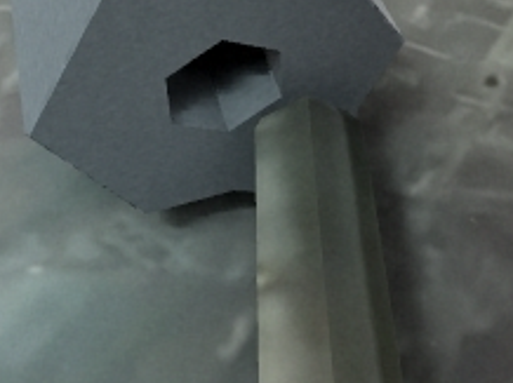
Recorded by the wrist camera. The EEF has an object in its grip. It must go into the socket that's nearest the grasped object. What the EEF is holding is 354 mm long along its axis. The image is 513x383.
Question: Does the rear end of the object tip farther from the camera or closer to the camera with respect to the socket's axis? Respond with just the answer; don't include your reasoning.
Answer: Closer
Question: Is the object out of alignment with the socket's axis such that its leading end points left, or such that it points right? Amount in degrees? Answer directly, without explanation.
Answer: 13° right
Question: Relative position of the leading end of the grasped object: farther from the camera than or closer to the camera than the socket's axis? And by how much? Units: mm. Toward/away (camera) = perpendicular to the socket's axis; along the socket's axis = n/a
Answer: 17.6 mm farther
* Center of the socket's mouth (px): (225, 87)
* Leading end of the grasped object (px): (307, 136)
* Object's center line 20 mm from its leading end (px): (315, 222)
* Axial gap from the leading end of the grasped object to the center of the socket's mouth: 3.2 mm
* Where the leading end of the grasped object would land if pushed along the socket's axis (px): (302, 123)
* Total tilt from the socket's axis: 17°
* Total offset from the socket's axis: 20.6 mm
